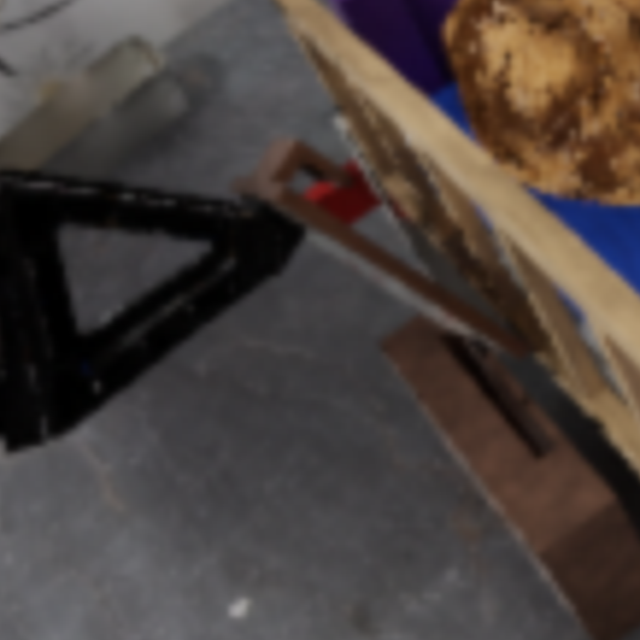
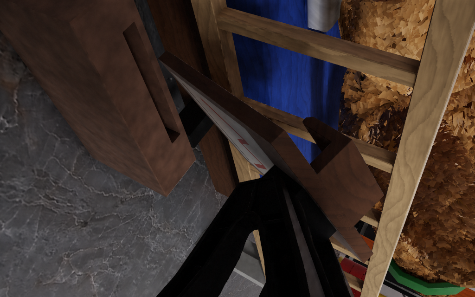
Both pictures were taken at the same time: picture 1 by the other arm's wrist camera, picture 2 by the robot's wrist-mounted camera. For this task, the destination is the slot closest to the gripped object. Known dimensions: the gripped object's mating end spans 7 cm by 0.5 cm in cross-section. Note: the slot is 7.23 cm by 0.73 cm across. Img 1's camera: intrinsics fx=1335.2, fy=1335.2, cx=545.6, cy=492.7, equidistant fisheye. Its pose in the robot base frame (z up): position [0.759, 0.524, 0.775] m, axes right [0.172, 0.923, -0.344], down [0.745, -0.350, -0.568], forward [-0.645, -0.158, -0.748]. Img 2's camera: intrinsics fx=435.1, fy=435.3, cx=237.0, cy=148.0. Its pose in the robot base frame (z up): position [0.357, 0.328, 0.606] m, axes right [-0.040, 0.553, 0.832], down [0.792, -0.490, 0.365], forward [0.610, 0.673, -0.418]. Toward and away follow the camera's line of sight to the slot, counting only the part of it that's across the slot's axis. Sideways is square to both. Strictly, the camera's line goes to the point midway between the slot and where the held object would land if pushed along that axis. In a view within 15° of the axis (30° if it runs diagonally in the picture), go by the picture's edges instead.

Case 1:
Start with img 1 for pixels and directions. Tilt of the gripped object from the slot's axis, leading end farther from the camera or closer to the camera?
Closer
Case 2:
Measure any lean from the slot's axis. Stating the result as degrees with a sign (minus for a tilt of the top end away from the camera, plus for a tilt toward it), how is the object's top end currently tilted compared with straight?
-17°
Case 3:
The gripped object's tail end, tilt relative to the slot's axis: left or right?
Left
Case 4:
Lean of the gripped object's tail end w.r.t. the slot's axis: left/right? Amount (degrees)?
24° left
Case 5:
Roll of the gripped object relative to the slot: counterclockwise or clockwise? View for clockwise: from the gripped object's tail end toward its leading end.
Counterclockwise
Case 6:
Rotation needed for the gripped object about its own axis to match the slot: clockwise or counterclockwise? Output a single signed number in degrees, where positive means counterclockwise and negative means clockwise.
-11
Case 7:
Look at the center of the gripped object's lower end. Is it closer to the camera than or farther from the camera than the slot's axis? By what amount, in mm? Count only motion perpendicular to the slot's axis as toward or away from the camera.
5.0 mm closer
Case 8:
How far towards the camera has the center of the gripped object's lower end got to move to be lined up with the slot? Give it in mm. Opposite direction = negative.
-5.0
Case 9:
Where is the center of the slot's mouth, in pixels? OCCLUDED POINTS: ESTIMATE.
[494, 388]
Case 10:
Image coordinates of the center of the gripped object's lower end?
[482, 335]
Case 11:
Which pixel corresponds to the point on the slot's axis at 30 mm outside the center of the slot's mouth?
[457, 327]
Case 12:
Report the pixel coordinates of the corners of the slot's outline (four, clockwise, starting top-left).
[438, 338], [456, 325], [557, 446], [538, 460]
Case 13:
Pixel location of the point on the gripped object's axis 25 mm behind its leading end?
[417, 292]
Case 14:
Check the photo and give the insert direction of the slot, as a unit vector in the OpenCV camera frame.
[0.34, 0.57, 0.75]
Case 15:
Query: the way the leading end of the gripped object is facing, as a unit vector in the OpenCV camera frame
[0.75, 0.46, 0.47]
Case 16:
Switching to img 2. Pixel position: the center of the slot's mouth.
[155, 91]
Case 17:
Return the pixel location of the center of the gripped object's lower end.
[210, 111]
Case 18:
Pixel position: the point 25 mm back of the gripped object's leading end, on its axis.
[237, 132]
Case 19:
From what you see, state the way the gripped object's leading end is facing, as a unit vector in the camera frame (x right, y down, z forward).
[-0.48, -0.41, 0.78]
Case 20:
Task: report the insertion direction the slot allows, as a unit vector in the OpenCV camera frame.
[-0.83, -0.36, 0.42]
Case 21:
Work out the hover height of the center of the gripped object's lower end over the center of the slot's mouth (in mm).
26.5
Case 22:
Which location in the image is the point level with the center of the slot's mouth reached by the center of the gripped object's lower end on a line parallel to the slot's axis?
[165, 92]
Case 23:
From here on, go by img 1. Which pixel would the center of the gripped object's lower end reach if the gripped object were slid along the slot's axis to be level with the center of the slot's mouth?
[514, 389]
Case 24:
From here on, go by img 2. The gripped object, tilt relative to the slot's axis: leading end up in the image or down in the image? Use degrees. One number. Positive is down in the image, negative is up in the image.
-9
